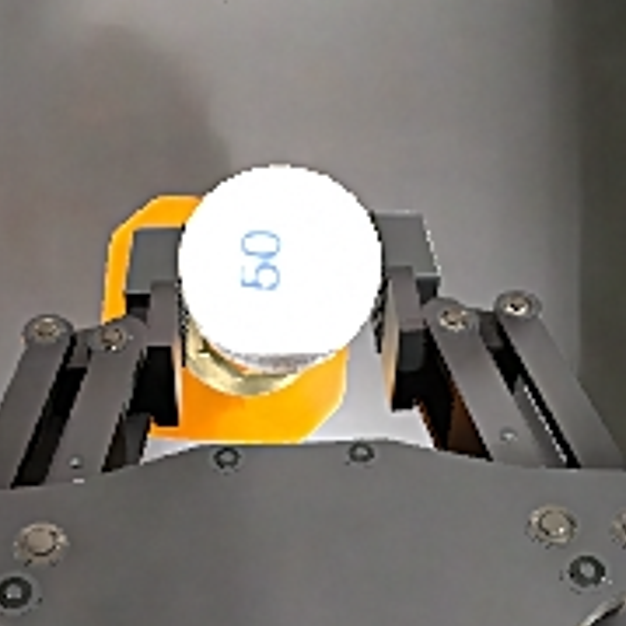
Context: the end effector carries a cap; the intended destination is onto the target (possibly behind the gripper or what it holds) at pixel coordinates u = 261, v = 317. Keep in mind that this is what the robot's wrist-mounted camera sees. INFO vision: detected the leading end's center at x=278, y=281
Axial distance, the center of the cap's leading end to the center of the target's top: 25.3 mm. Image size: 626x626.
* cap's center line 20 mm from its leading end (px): x=280, y=262
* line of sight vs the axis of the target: 8.7°
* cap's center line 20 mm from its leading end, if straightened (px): x=299, y=274
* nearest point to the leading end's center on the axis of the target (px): x=283, y=314
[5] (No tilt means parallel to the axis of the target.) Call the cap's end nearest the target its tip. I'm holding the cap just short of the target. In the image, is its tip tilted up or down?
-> Down
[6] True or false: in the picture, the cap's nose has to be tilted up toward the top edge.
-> True
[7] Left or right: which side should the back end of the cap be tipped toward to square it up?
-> Right
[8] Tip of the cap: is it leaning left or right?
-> Right.
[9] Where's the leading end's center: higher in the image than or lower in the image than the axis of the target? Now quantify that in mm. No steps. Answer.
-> higher, 5.7 mm
